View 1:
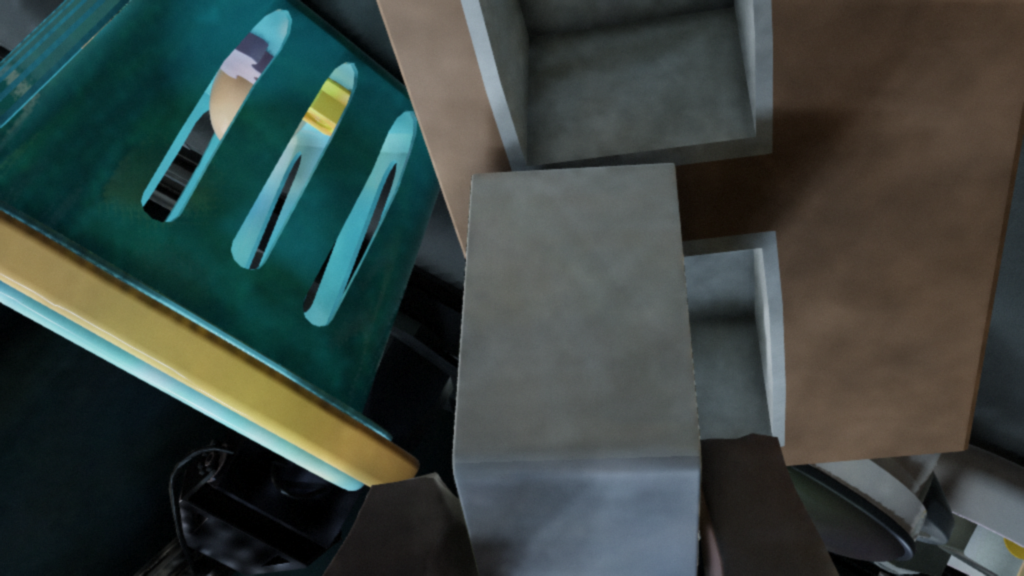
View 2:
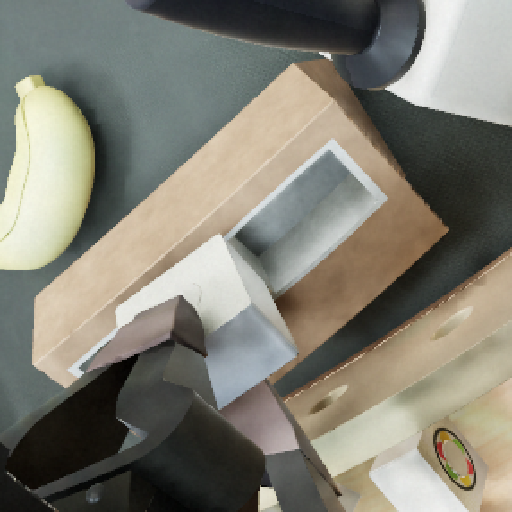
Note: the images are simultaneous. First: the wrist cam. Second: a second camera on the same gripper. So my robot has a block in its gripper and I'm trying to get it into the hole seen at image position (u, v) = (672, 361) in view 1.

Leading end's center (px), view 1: (582, 277)
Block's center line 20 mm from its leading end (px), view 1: (584, 420)
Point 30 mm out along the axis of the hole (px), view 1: (690, 572)
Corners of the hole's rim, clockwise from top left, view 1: (550, 271), (765, 247), (775, 436), (598, 452)
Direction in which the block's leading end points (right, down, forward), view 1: [0.03, -0.76, 0.65]
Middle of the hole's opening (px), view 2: (154, 350)
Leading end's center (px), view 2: (189, 294)
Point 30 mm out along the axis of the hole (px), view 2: (168, 415)
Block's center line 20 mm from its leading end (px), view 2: (202, 334)
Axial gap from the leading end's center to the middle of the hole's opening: 0.0027 m
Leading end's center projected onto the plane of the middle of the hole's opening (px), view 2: (188, 289)
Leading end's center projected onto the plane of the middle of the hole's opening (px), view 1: (581, 260)
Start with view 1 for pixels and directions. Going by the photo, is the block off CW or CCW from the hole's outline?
It's off 5° CW.
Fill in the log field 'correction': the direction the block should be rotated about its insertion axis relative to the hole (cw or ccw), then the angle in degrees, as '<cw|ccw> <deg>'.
ccw 5
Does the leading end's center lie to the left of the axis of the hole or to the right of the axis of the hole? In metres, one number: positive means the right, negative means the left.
-0.0105
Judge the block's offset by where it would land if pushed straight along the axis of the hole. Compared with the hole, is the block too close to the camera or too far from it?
Too close
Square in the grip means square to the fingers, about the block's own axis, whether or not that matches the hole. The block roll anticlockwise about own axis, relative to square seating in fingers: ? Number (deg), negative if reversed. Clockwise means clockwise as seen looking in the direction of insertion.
+1
